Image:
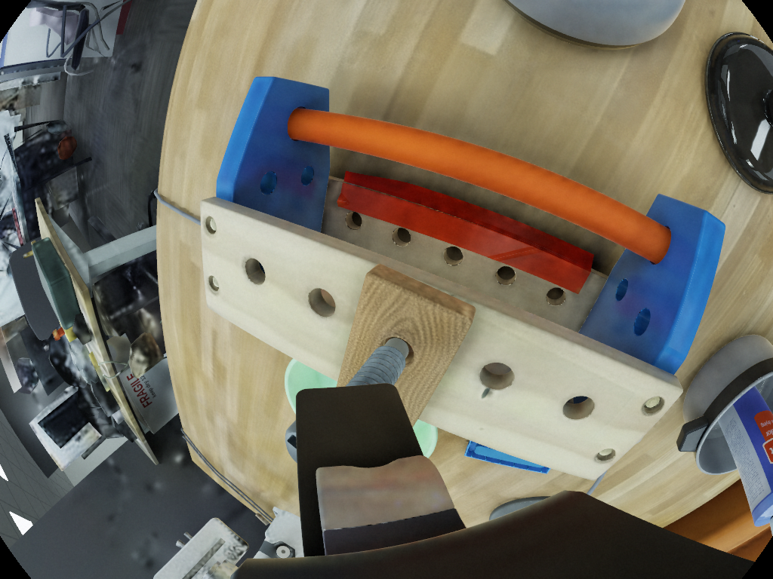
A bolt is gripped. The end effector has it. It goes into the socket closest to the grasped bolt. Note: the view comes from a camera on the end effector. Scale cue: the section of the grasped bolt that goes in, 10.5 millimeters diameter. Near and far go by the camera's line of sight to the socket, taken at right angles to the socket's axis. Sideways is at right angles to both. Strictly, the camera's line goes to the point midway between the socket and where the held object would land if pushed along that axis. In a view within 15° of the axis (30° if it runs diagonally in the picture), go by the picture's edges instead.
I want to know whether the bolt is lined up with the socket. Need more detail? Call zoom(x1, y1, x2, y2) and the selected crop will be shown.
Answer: zoom(340, 270, 460, 390)
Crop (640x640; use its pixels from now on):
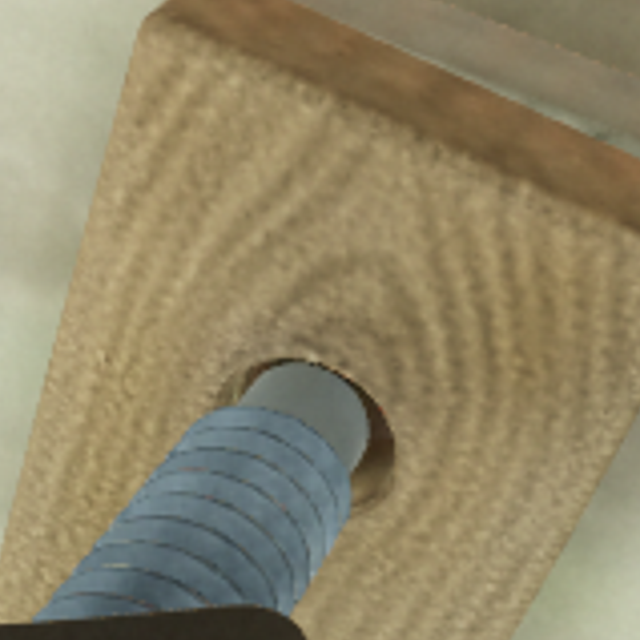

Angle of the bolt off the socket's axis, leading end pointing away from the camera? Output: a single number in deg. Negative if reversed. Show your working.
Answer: If it were straight, the bolt would be seen about 40° from end-on
It's seen about 37° from end-on
Its rear end leans 40 - 37 = 3° closer to the camera, so its leading end points farther from the camera
=> 3

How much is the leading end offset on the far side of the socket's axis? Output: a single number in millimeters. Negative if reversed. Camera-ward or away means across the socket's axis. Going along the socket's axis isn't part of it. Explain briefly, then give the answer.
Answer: Leading end at (310, 415), socket at (305, 440)
Gap along the axis ≈ 7.6 mm
Pushed straight in, it lands at (349, 354)
Its miss has a component of 96.3 px closer to the camera
Scale that way ≈ 11.05 px/mm
Offset = 96.3 / 11.05 = 8.7 mm
=> -8.7
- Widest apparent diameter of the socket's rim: 185 px
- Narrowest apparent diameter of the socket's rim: 139 px
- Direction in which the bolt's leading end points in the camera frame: [0.37, -0.34, 0.86]
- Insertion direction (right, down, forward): [0.38, -0.40, 0.84]
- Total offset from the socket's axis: 8.7 mm
